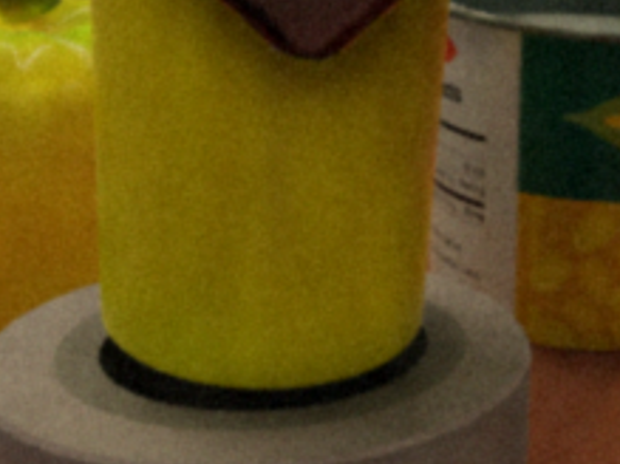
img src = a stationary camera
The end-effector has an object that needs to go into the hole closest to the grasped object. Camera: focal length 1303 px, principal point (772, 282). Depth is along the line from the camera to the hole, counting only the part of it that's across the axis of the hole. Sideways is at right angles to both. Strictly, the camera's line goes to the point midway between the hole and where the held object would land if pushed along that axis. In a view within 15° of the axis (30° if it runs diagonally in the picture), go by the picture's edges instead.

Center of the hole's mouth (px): (270, 342)
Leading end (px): (268, 310)
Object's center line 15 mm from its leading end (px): (271, 171)
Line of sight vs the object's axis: 60°
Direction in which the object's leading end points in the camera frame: [-0.19, 0.88, 0.44]
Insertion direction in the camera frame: [-0.10, 0.93, 0.35]
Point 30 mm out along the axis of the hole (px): (257, 43)
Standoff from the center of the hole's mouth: 4 mm
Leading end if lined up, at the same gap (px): (268, 309)
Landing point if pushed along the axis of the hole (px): (269, 343)

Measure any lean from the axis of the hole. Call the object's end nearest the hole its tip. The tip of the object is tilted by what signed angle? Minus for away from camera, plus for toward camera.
-8°

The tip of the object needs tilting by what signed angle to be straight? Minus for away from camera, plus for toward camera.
+8°

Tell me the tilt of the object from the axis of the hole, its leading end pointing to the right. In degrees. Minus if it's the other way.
-3

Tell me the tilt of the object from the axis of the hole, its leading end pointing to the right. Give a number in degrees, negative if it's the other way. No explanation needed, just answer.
-3
